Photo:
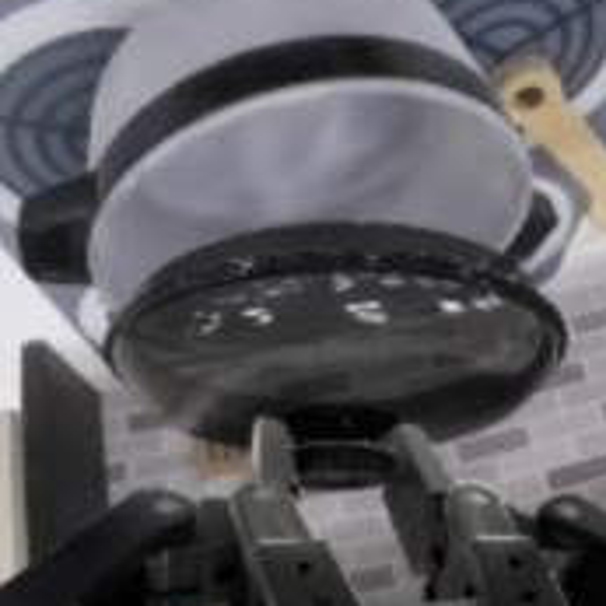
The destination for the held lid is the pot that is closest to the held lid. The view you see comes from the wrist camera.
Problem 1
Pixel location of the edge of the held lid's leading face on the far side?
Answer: (351, 401)
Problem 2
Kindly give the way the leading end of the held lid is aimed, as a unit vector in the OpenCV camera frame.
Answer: [0.05, -0.90, 0.44]
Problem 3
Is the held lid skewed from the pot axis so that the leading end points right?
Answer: yes
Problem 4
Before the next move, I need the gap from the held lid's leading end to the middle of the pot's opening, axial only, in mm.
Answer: 21.9
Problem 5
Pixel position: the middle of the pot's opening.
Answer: (320, 254)
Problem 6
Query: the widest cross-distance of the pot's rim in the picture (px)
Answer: 432
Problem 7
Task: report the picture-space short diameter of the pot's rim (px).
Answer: 239
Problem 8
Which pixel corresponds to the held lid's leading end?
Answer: (335, 336)
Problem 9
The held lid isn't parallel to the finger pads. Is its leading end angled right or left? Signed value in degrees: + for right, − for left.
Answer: 0
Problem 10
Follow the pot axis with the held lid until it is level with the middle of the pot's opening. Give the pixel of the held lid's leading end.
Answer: (318, 266)
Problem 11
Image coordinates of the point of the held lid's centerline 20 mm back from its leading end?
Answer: (336, 407)
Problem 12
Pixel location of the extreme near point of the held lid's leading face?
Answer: (306, 221)
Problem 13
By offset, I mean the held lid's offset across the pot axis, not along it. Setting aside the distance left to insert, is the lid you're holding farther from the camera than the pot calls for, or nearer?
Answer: Farther
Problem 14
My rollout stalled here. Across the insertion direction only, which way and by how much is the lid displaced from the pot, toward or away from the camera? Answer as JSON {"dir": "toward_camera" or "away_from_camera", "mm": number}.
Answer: {"dir": "away_from_camera", "mm": 6.6}
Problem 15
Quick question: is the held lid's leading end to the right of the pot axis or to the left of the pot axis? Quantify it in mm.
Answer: 1.3 mm left
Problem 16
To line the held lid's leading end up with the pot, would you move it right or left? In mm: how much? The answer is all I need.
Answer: 1.3 mm right
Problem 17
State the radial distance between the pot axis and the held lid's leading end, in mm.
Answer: 6.7
